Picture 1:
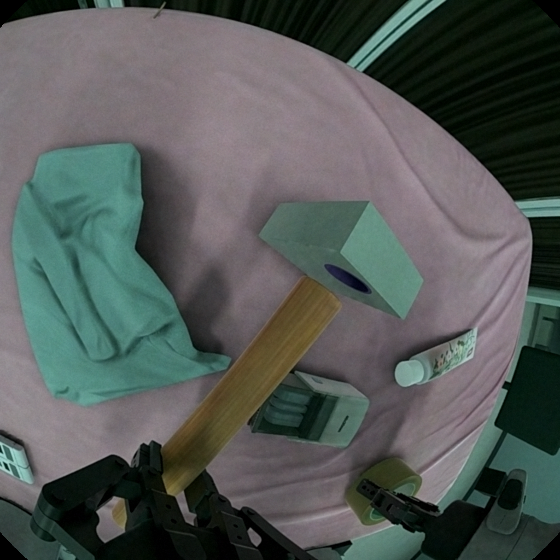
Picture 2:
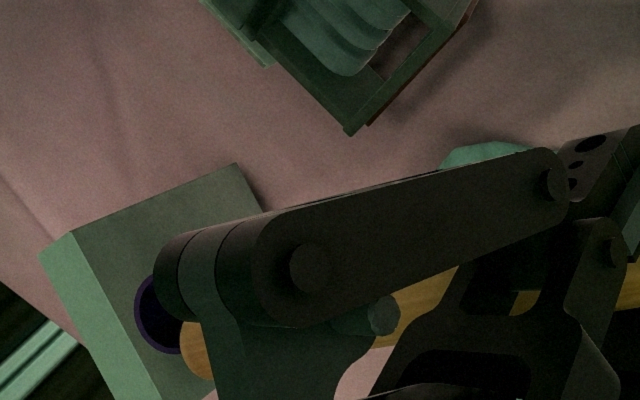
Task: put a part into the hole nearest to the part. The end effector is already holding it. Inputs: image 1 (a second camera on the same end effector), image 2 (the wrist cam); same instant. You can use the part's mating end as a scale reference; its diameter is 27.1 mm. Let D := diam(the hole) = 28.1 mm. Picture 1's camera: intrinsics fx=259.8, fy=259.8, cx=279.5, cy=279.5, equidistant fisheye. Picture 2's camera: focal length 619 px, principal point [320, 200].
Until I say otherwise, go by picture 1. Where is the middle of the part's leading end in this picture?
[323, 289]
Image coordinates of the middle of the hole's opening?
[347, 279]
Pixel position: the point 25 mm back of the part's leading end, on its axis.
[294, 326]
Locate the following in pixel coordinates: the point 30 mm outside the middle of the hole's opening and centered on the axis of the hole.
[321, 323]
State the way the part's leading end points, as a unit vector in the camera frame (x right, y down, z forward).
[0.62, -0.78, 0.07]
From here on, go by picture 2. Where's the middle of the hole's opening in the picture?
[173, 311]
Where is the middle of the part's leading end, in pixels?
[207, 342]
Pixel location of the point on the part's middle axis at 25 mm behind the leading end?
[254, 331]
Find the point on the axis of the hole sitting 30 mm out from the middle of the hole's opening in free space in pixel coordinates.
[217, 292]
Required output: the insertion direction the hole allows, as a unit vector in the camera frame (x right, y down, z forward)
[-0.68, 0.34, 0.65]
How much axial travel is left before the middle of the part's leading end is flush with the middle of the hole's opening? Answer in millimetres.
15 mm
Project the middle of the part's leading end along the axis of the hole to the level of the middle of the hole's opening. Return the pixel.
[185, 349]
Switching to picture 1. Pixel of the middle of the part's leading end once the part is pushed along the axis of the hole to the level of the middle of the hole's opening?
[337, 267]
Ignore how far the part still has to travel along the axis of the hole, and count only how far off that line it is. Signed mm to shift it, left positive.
-9 mm
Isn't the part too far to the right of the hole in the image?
No
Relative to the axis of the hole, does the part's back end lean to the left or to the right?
left
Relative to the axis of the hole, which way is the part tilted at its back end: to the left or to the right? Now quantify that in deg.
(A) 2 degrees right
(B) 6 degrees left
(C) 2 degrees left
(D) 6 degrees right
B
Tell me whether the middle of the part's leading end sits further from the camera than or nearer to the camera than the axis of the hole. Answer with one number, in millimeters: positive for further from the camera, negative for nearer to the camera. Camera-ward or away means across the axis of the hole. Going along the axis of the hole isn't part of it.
-13
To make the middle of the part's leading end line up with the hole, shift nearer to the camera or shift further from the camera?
further
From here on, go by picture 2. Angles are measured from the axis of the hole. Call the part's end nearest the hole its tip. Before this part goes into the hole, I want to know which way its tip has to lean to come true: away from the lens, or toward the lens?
Away from the lens
